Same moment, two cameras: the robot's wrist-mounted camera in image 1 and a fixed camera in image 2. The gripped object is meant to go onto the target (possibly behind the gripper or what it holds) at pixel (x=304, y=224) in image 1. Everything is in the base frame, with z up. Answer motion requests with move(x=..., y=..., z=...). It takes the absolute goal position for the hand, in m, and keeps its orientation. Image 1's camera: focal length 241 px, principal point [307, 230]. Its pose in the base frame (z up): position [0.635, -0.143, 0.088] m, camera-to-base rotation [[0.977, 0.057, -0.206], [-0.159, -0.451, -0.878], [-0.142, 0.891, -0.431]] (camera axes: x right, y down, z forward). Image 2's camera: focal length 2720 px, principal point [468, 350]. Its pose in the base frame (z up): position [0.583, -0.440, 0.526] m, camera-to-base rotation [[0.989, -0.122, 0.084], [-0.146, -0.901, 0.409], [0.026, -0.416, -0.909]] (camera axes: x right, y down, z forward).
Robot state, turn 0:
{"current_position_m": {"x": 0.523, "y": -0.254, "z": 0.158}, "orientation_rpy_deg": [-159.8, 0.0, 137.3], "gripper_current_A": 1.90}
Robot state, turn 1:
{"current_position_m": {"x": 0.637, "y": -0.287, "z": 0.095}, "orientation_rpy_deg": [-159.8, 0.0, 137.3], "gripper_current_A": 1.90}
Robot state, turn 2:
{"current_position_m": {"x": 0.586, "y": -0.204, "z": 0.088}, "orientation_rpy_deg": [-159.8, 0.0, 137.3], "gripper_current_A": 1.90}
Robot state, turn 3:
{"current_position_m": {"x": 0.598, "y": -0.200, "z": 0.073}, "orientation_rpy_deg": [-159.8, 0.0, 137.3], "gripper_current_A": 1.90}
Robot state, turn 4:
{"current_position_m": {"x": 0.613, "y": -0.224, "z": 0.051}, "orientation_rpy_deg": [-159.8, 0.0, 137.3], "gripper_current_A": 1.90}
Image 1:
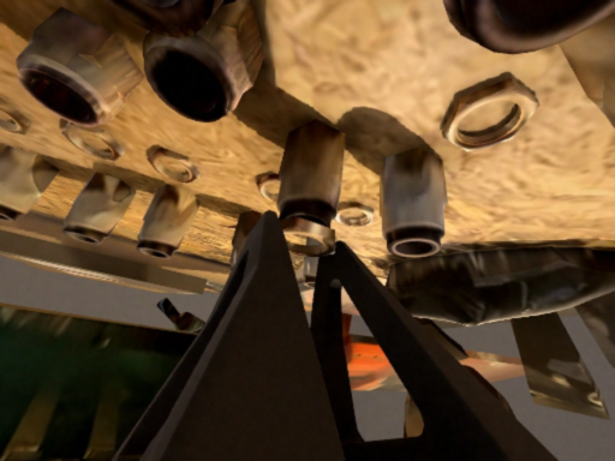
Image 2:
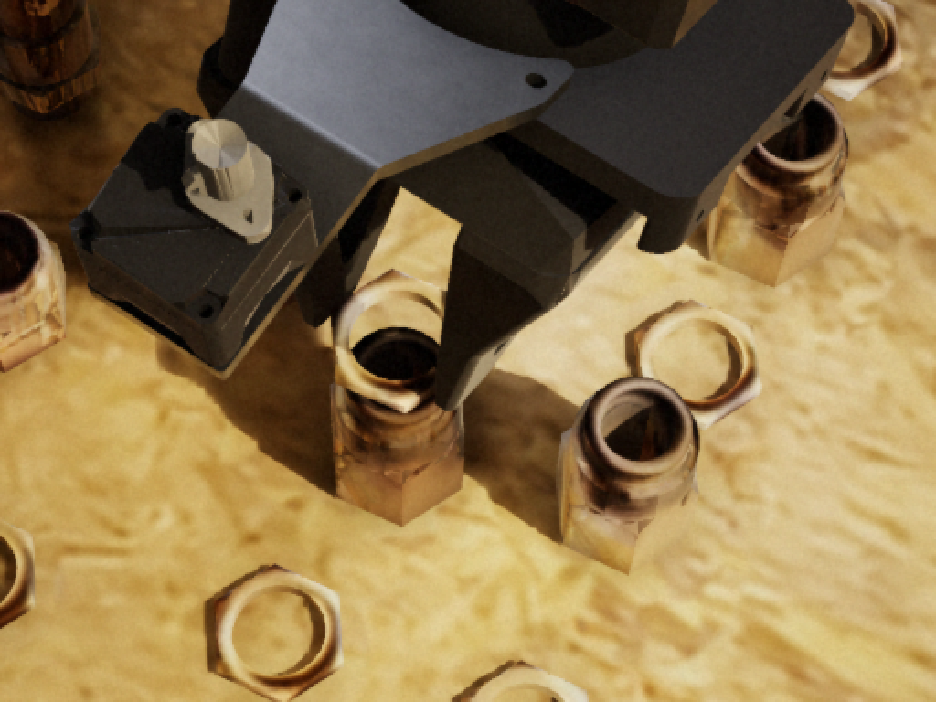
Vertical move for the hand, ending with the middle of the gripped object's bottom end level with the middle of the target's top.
move(x=0.613, y=-0.224, z=0.044)
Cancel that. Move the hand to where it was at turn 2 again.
move(x=0.586, y=-0.204, z=0.088)
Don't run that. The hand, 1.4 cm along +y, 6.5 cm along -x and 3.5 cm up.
move(x=0.548, y=-0.210, z=0.086)
